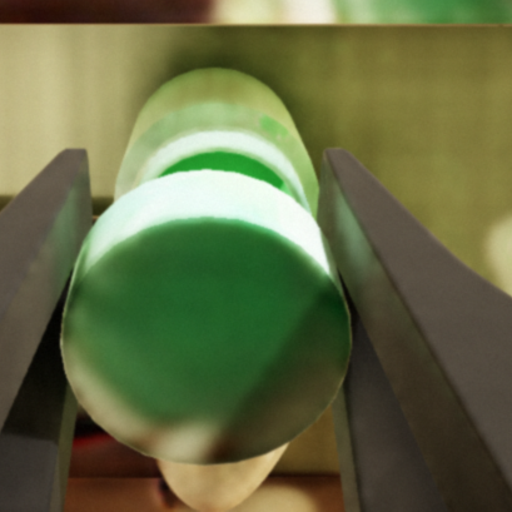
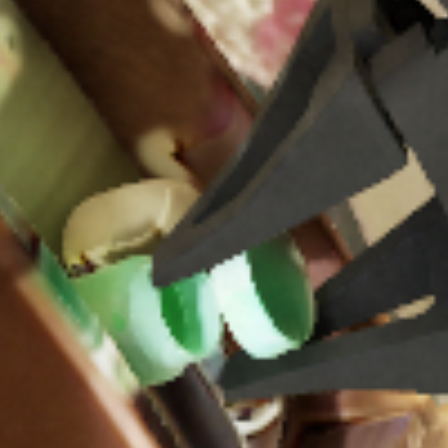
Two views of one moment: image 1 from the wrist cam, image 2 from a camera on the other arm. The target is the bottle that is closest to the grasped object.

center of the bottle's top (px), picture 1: [218, 234]
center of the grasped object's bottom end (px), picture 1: [205, 288]
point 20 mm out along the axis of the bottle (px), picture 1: [221, 296]
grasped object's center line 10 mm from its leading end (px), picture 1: [206, 342]
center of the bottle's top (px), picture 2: [190, 305]
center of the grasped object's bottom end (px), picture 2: [246, 294]
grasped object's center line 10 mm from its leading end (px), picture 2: [278, 279]
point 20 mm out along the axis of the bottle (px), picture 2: [249, 285]
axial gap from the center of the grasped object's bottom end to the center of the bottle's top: 17.6 mm
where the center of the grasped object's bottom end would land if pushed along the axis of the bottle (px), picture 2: [194, 311]
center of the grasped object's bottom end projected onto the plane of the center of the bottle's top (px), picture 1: [205, 235]
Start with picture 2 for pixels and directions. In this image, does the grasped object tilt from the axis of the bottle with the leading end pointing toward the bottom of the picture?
yes
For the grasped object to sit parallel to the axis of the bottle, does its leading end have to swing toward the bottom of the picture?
no
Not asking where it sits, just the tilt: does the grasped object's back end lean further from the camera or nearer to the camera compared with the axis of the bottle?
further
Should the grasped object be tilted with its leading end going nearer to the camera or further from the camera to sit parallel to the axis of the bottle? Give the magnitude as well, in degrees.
further, 8°
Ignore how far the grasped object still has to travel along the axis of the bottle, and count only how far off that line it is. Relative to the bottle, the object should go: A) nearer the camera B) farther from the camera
A
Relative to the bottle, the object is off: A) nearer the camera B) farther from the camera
B
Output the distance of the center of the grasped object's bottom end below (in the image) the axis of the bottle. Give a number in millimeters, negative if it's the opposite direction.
1.5
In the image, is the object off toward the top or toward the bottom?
Bottom
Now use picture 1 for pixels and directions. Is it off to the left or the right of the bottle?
left
